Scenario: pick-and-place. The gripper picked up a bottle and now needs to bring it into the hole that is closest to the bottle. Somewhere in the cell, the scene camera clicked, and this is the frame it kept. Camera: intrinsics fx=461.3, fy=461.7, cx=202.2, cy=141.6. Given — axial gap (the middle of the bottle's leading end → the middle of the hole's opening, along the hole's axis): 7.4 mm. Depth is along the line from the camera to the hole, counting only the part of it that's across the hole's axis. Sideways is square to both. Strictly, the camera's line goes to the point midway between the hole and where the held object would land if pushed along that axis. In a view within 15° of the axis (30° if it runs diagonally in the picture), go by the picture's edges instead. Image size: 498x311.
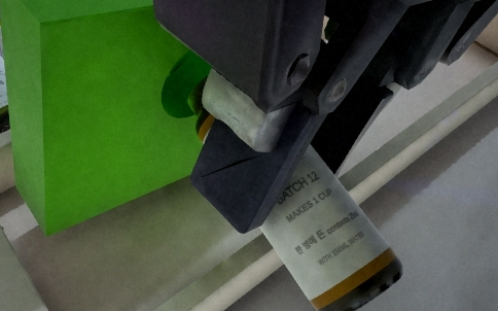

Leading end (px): x=213, y=87
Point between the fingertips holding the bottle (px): x=266, y=188
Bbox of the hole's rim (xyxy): [161, 39, 235, 117]
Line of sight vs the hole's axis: 55 deg
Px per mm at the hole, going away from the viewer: 1.9
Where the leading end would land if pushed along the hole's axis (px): x=198, y=73
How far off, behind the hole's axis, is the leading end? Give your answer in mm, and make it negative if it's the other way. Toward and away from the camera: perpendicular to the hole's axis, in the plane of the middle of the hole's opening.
-2.8
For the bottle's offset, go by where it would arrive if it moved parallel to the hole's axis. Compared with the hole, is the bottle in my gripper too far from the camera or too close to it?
It's too close to the camera.
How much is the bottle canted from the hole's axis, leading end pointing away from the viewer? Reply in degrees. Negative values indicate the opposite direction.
-8
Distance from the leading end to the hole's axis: 3.1 mm
